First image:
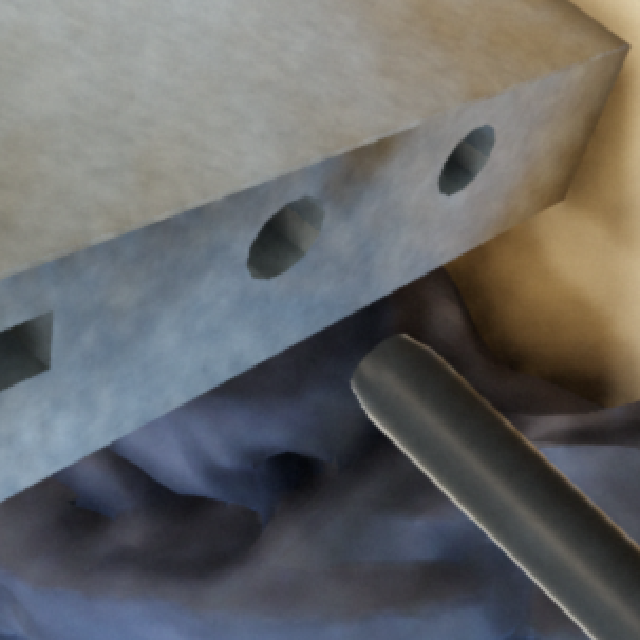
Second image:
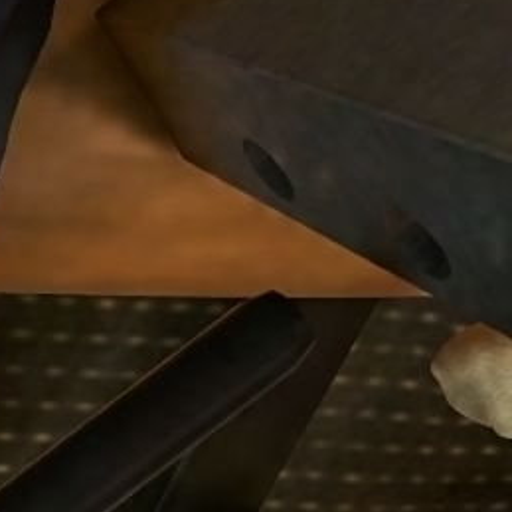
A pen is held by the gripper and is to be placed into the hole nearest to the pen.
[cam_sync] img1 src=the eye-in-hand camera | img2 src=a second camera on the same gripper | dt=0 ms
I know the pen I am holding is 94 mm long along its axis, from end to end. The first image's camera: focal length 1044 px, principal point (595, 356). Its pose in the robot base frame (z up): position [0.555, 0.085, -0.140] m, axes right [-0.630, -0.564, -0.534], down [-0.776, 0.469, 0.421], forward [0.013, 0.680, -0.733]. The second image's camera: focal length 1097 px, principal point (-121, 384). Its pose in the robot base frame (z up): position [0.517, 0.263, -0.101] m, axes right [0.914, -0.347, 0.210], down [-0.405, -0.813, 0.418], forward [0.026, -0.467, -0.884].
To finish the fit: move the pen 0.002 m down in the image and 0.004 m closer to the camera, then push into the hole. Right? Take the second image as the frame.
Not yet. That move goes the wrong way. Swing the pen's back end 4 degrees farther from the camera, pivoting on its leading end. Move the pen 0.002 m down in the image and 0.004 m farther from the camera. Then guide it straight in.
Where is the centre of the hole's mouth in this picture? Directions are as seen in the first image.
(286, 238)
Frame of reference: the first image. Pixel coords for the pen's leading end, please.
(378, 361)
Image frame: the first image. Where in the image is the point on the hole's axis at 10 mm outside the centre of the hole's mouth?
(344, 287)
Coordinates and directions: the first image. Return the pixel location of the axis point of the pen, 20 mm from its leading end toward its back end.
(494, 474)
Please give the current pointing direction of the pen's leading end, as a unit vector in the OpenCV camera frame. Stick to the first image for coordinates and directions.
[-0.72, -0.66, 0.22]
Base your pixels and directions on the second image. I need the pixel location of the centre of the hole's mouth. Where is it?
(415, 243)
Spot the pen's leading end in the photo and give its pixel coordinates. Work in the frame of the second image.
(291, 317)
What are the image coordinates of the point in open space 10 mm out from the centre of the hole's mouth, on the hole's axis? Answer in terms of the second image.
(352, 291)
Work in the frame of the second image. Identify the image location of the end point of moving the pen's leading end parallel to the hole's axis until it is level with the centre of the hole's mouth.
(412, 223)
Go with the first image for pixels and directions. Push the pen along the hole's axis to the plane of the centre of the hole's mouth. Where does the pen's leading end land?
(269, 269)
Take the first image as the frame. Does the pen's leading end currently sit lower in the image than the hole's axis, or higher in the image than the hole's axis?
lower
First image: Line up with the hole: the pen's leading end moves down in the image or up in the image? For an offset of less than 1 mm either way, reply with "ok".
up
